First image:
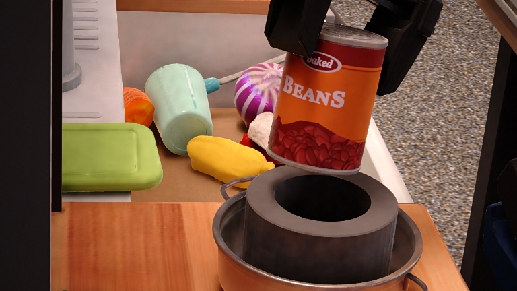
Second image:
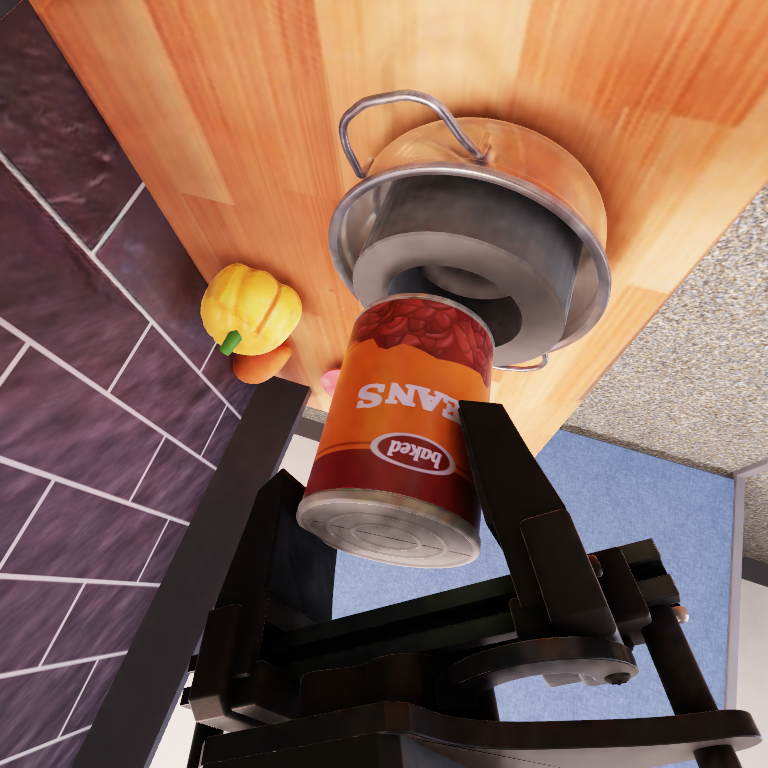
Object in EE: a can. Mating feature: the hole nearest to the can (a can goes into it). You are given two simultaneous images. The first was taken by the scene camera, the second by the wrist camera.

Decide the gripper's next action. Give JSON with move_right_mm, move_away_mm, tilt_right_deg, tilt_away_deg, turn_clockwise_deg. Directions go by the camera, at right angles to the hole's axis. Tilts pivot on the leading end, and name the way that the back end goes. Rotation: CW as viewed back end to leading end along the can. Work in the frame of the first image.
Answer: {"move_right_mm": 6.2, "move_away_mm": -2.8, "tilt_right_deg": -6, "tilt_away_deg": -13, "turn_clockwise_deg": 0}
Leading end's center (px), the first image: [312, 160]
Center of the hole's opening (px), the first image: [322, 197]
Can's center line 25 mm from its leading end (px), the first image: [323, 108]
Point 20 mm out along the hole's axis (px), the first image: [326, 159]
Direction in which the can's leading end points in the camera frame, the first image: [-0.19, 0.95, 0.24]
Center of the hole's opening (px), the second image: [452, 311]
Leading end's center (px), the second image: [422, 344]
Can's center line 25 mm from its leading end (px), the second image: [409, 411]
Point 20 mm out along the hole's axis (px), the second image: [435, 363]
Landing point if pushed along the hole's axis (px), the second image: [437, 300]
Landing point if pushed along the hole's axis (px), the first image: [309, 193]
